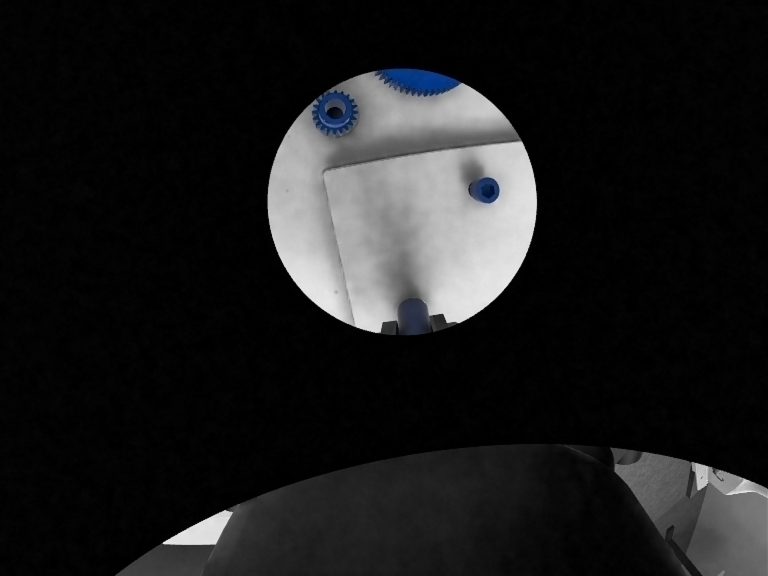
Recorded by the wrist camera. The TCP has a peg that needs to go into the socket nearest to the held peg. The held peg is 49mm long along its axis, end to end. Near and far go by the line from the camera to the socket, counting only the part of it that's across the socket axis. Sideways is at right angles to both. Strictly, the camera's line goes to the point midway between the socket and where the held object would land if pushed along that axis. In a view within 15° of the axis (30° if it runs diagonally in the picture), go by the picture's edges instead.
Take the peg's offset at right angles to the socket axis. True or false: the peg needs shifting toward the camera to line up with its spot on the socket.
False
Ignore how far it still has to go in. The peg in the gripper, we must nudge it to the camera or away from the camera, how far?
Away from the camera, 2 mm.
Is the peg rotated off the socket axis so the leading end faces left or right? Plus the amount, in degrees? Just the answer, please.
Right, 12°
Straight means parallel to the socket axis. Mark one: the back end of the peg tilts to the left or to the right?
left
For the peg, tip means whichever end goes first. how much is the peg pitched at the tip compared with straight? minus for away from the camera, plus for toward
+4°
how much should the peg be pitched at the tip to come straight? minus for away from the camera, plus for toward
-4°
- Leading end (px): (412, 311)
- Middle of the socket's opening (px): (412, 312)
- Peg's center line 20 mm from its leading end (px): (415, 332)
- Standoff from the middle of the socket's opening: 3 mm
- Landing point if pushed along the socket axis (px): (411, 309)
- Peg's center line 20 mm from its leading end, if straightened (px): (421, 326)
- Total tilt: 13°
